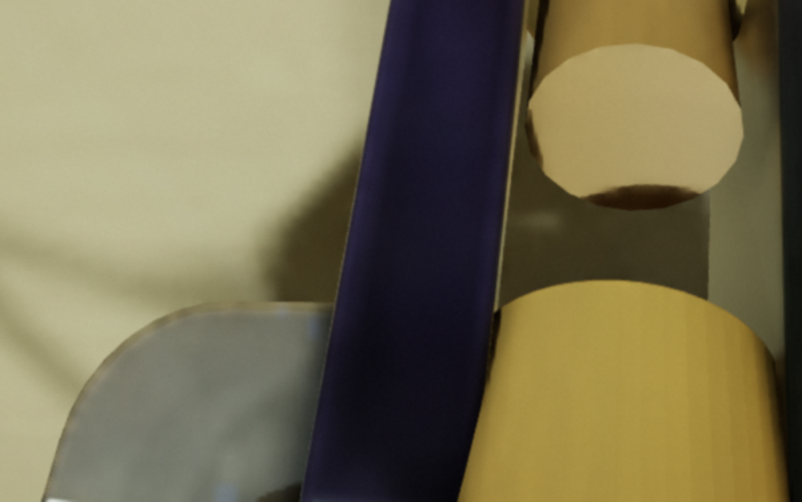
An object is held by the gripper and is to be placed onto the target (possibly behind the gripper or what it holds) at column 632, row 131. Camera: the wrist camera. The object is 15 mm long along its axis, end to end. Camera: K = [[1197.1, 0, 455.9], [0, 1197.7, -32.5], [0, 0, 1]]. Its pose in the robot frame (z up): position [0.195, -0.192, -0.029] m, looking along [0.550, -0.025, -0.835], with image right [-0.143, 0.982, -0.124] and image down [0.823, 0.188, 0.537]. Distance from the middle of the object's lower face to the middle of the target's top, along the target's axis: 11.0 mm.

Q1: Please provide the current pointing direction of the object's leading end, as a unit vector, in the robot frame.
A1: [-0.06, 0.00, -1.00]
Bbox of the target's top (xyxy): [525, 45, 740, 208]
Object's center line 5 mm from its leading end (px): (617, 471)
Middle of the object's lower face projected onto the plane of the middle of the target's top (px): (620, 218)
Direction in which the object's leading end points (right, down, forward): [0.13, -0.58, 0.80]
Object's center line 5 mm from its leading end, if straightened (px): (617, 468)

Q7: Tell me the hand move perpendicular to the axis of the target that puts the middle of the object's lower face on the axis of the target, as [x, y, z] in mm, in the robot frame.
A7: [-6.4, -0.8, 0.0]
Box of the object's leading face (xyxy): [464, 273, 779, 467]
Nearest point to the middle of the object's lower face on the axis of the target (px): (632, 286)

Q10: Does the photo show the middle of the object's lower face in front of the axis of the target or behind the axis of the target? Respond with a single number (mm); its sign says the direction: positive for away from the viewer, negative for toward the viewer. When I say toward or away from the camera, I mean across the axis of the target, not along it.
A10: 6.5

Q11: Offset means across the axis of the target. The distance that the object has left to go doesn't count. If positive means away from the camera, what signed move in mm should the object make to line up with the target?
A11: -6.5 mm
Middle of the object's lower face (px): (618, 377)

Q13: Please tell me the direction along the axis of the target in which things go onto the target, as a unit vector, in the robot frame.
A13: [0.00, 0.00, -1.00]

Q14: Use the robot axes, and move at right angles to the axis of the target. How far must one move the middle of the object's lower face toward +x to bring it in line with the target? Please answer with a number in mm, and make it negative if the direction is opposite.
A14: -6.4

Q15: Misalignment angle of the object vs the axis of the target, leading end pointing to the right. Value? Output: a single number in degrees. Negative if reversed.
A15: 0
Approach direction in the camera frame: [0.12, -0.54, 0.83]

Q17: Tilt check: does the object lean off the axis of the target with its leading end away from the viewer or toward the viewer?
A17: Toward

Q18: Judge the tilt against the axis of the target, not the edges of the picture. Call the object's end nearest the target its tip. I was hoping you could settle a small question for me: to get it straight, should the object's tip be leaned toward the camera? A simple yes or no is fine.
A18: No
